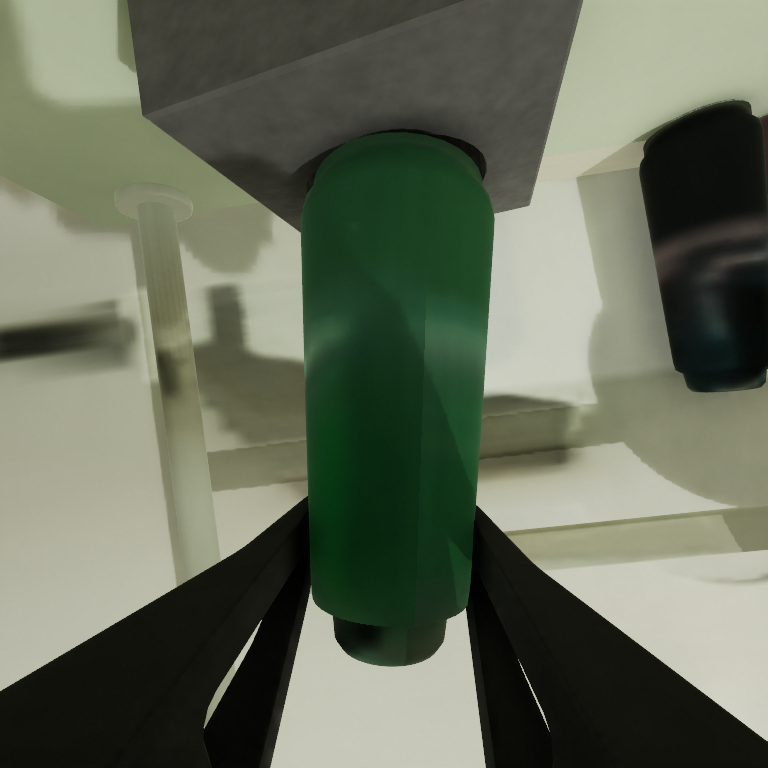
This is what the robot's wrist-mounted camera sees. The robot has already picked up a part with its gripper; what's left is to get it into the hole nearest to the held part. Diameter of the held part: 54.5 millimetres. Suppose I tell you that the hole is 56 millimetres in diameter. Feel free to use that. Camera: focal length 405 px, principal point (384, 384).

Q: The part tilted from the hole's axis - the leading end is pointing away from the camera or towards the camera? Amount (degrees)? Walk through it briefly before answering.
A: If it were straight, the part would be seen about 66° from end-on
It's seen about 56° from end-on
Its tail end leans 66 - 56 = 10° towards the camera, so its leading end points away from the camera
Answer: Away, 10°
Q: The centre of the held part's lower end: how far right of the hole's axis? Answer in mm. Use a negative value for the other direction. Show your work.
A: Leading end at (397, 196), hole at (395, 190)
Gap along the axis ≈ 5.4 mm
Pushed straight in, it lands at (395, 177)
Its miss has a component of 1.8 px right
Scale that way ≈ 3.31 px/mm
Offset = 1.8 / 3.31 = 0.5 mm
Answer: 0.5
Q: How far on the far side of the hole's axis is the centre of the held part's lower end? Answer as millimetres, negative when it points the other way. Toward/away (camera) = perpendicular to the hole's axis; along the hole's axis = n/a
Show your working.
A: Leading end at (397, 196), hole at (395, 190)
Gap along the axis ≈ 5.4 mm
Pushed straight in, it lands at (395, 177)
Its miss has a component of 12.2 px towards the camera
Scale that way ≈ 1.6 px/mm
Offset = 12.2 / 1.6 = 7.6 mm
Answer: -7.6
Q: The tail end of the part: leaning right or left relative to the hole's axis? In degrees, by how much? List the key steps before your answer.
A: Leading end at (397, 196)
50 mm back along its center line: (394, 362)
If it were straight, that would be at (419, 364)
The difference has a component of 24.1 px left
At about 3.52 px/mm, that's 24.1 / 3.52 = 6.8 mm
Its tail end leans asin(6.8 / 50) = 8° that way, so its leading end points right
Answer: Left, 8°
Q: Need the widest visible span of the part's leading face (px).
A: 169 px
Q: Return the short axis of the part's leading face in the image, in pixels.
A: 106 px
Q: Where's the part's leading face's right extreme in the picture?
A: (482, 192)
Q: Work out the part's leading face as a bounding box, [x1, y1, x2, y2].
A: [314, 132, 482, 238]
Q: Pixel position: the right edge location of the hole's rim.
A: (485, 174)
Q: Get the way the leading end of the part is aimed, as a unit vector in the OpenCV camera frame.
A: [0.02, -0.99, 0.16]
